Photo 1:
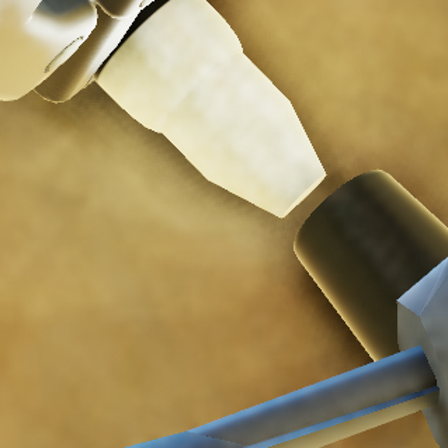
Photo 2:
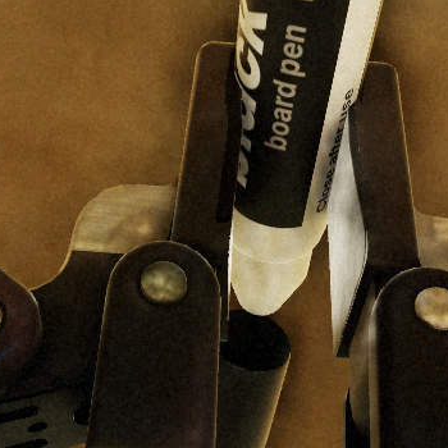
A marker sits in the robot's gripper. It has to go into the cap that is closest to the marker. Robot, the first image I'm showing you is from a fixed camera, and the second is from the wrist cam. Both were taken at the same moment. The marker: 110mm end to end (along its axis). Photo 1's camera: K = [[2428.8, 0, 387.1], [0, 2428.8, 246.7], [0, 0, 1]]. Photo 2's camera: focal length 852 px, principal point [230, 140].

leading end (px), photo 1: [303, 196]
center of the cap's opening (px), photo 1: [341, 213]
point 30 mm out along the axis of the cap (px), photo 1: [192, 48]
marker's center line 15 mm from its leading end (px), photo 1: [221, 112]
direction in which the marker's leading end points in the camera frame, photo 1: [0.70, 0.71, -0.04]
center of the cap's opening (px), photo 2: [249, 340]
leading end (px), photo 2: [260, 296]
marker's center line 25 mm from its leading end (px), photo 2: [276, 201]
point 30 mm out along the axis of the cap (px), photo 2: [298, 208]
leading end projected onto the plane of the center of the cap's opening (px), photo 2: [250, 322]
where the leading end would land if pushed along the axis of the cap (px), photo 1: [336, 232]

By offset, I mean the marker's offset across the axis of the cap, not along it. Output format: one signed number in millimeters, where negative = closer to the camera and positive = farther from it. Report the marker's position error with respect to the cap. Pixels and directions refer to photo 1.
4.1

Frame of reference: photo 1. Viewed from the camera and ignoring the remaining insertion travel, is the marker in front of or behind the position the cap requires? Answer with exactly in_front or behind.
behind

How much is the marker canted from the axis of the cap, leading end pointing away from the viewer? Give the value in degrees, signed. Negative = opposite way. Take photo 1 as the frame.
+15

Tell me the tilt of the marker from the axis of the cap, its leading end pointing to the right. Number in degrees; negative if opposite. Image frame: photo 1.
+3

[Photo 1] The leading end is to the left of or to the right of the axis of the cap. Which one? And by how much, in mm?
left, 2.0 mm
